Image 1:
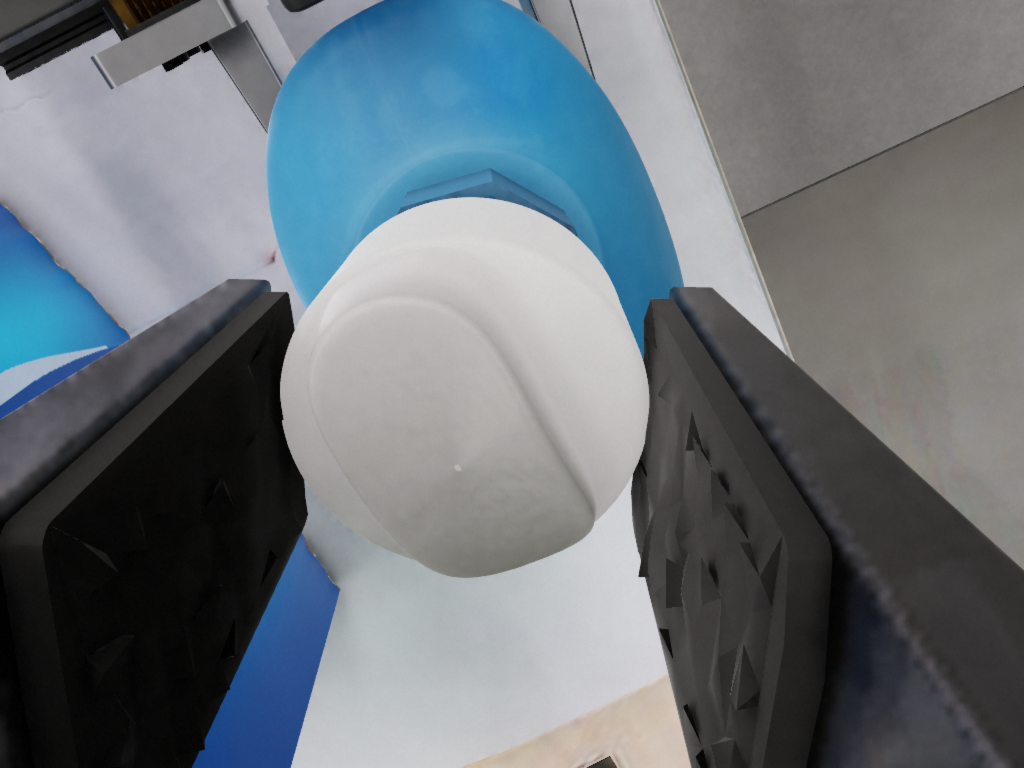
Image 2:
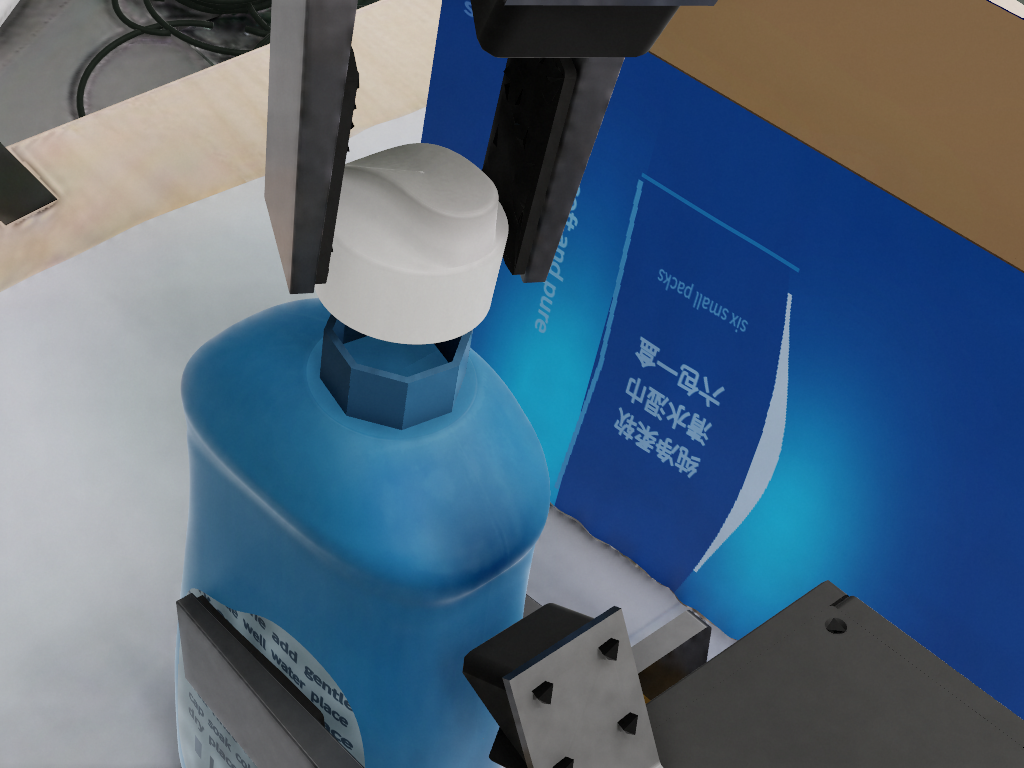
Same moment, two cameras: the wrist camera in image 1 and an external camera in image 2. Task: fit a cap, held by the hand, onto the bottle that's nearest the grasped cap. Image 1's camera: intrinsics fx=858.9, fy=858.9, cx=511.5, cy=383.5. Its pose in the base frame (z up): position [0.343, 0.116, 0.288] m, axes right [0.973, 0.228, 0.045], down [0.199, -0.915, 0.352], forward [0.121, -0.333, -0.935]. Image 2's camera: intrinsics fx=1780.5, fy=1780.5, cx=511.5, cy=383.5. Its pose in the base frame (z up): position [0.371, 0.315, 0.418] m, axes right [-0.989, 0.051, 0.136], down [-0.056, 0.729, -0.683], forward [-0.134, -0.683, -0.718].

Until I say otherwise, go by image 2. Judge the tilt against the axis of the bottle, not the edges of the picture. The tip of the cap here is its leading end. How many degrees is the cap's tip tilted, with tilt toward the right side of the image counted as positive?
-1.8°

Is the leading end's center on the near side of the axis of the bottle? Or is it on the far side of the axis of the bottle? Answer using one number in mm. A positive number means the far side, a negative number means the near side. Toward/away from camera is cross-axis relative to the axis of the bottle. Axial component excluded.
3

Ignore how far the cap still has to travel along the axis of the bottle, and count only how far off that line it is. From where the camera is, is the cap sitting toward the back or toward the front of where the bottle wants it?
back

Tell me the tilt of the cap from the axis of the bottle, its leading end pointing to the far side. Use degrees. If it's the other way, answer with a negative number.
-4.8

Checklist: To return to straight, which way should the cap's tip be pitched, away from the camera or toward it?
The tip should be pitched 4.8° away from the camera.
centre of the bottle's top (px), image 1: [478, 303]
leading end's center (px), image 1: [473, 349]
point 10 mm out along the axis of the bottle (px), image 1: [479, 329]
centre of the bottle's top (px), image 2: [399, 327]
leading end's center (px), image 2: [403, 285]
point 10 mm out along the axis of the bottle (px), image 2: [404, 287]
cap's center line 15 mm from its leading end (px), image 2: [414, 216]
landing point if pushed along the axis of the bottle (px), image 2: [399, 316]
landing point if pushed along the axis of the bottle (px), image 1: [473, 327]

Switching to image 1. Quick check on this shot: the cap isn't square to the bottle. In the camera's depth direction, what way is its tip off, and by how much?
Toward the camera, 3.9°

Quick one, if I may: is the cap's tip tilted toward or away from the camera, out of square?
Toward
